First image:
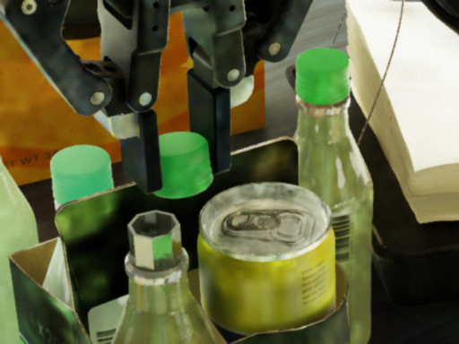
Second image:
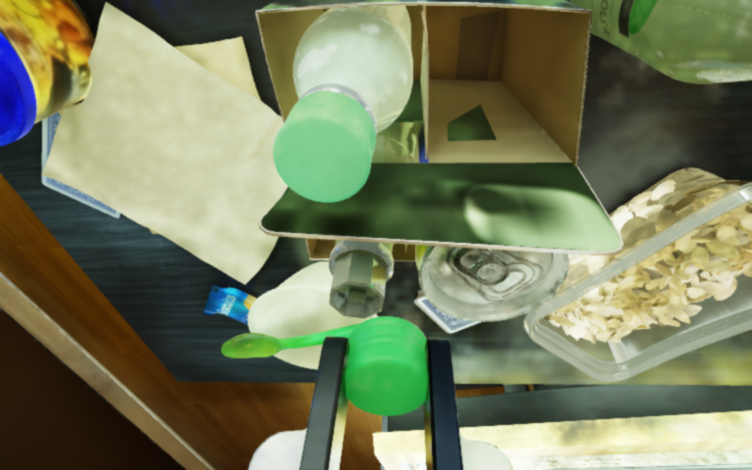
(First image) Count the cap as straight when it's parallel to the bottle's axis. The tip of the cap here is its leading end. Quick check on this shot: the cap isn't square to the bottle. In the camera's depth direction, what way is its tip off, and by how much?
Toward the camera, 8°
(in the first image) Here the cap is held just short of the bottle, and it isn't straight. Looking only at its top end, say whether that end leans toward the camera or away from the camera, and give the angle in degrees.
Away from the camera, 8°
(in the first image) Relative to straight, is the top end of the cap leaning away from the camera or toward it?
It leans 8 degrees away from the camera.
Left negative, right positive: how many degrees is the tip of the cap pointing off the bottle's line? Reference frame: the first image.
3°
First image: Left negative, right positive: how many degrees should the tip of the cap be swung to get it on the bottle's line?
-3°
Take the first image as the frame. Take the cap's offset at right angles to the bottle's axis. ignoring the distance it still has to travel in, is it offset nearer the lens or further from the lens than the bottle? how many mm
further from the lens, 3 mm
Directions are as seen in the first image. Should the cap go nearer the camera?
Yes
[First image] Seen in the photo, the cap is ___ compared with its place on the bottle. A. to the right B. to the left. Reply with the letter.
A
